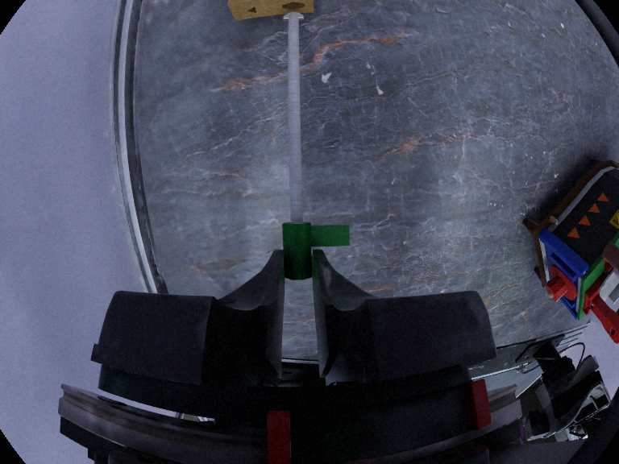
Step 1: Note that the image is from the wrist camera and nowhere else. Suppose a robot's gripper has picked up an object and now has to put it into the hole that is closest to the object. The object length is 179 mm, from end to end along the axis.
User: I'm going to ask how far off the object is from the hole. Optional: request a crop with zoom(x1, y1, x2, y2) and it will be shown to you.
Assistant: zoom(240, 0, 340, 100)
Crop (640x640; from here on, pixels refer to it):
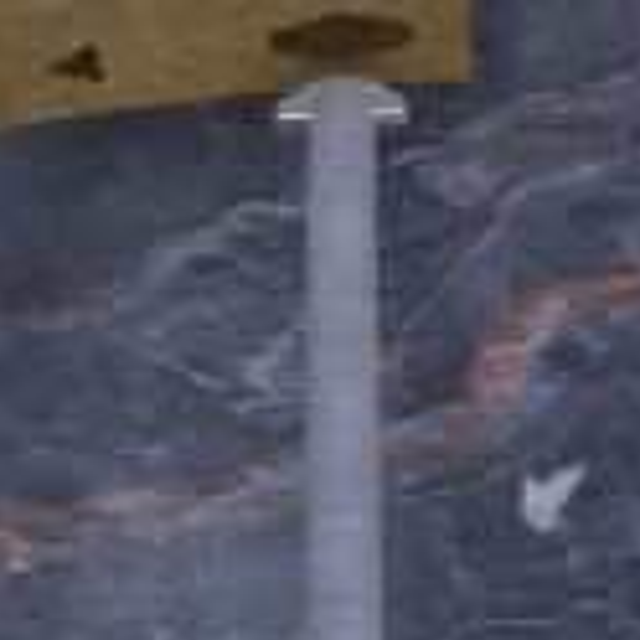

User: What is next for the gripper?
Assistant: It's lined up and straight, so guide it straight in.

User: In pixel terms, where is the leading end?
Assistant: (341, 82)

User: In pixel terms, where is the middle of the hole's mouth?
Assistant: (341, 37)

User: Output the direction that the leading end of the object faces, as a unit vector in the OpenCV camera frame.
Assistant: [-0.03, -0.99, -0.12]

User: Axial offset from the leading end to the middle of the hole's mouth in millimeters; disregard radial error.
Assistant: 7.3 mm

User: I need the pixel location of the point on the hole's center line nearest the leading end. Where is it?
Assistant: (342, 79)

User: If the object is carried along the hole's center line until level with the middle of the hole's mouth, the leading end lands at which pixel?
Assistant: (340, 39)
